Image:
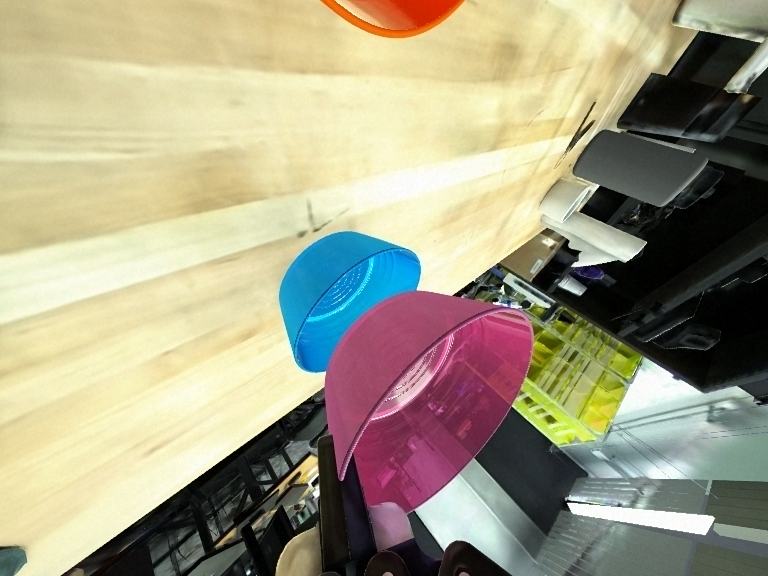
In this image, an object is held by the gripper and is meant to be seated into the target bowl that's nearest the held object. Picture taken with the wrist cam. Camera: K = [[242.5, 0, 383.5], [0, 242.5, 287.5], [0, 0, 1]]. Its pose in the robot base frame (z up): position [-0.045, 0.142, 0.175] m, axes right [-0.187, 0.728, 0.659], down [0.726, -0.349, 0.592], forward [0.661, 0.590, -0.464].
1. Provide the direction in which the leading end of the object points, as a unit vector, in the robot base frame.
[0.33, 0.19, -0.92]
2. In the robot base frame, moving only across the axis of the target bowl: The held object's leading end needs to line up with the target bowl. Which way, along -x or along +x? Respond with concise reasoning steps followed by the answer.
Move right ≈ 5.4 mm, along [-0.54, 0.84, 0.00]
Move farther from the camera ≈ 15.5 mm, along [0.84, 0.54, 0.00]
x: 5.4 × -0.54 + 15.5 × 0.84 = 10.1 mm
So: +x
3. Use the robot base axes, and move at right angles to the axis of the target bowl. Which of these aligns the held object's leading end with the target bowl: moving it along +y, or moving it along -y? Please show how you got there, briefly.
Move right ≈ 5.4 mm, along [-0.54, 0.84, 0.00]
Move farther from the camera ≈ 15.5 mm, along [0.84, 0.54, 0.00]
y: 5.4 × 0.84 + 15.5 × 0.54 = 12.9 mm
So: +y
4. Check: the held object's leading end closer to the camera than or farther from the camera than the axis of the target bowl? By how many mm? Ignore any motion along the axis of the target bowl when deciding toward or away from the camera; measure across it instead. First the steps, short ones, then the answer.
Leading end at (396, 358), target bowl at (366, 315)
Gap along the axis ≈ 43.9 mm
Pushed straight in, it lands at (354, 313)
Its miss has a component of 9.6 px closer to the camera
Scale that way ≈ 0.62 px/mm
Offset = 9.6 / 0.62 = 15.5 mm
So: Closer, 15.5 mm
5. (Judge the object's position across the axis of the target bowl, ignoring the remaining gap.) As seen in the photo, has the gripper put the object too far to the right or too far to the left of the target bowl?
It has put it too far to the left.
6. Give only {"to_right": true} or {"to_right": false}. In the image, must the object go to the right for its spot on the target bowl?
{"to_right": true}
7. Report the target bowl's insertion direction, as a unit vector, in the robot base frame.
[0.00, 0.00, -1.00]
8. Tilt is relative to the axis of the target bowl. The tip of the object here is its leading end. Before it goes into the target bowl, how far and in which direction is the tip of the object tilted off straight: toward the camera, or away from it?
22° away from the camera
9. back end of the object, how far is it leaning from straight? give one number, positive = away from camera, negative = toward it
-22°
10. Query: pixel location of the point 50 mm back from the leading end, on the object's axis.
(457, 422)
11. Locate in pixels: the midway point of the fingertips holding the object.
(333, 446)
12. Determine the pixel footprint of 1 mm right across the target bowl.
1.3
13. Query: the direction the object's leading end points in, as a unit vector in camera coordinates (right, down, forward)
[-0.53, -0.38, 0.76]
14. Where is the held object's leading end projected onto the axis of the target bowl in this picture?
(406, 356)
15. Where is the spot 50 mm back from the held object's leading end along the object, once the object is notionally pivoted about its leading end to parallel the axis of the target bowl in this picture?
(461, 427)
